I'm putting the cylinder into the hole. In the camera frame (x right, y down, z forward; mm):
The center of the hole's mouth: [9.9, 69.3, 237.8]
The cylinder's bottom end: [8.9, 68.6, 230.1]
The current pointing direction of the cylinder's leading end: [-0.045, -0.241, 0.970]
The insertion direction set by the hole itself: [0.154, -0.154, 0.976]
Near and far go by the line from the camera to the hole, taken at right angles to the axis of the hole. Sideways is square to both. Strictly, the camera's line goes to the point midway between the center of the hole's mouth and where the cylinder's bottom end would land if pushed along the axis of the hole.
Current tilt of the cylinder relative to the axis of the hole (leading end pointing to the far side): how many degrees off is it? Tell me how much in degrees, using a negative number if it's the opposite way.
-2

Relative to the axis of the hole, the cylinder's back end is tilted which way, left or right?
right

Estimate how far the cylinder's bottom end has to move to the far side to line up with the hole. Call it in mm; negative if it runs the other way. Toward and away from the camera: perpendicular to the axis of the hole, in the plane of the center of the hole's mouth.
1.9
